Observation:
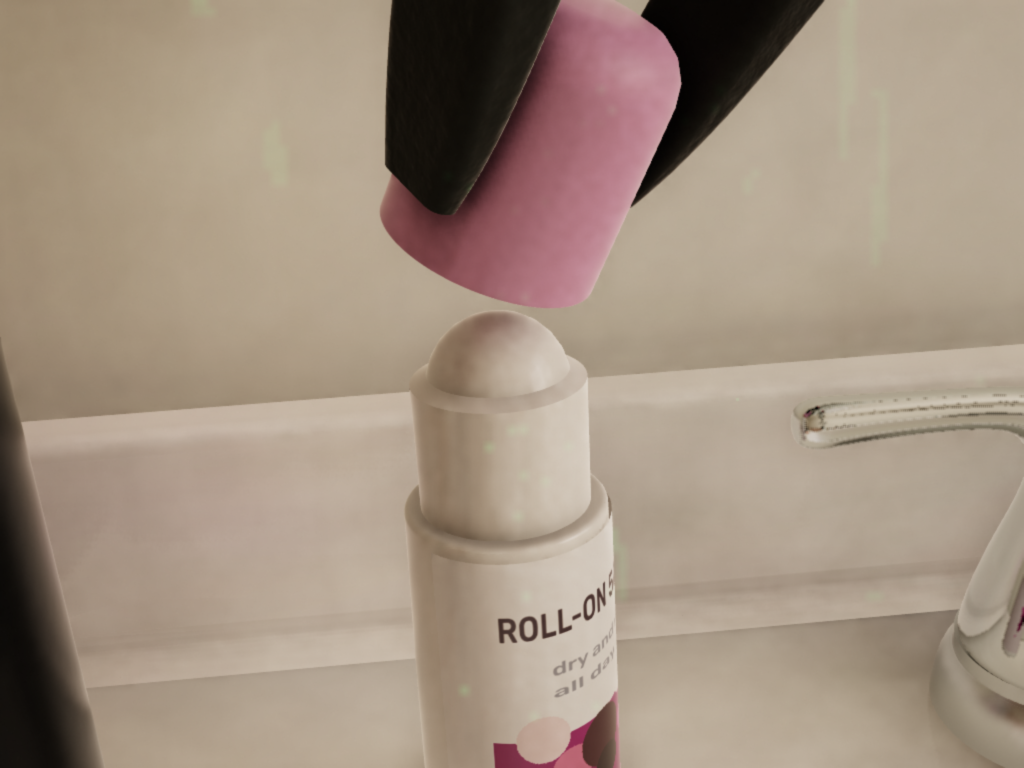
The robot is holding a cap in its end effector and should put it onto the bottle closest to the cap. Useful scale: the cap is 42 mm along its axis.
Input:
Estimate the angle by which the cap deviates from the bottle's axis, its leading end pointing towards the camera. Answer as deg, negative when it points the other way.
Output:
-10
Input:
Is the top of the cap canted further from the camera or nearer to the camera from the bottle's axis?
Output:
nearer
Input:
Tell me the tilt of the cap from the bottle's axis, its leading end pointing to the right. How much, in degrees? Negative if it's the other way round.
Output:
-24
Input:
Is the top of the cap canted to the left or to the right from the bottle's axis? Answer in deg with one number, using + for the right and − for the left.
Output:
+24
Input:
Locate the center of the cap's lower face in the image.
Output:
(487, 246)
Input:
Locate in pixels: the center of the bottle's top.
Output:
(494, 314)
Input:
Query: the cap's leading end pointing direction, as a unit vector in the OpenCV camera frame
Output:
[-0.36, 0.80, 0.48]
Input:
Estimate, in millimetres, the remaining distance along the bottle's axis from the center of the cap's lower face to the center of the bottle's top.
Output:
12 mm
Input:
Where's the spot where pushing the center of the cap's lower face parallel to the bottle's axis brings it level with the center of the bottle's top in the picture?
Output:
(491, 315)
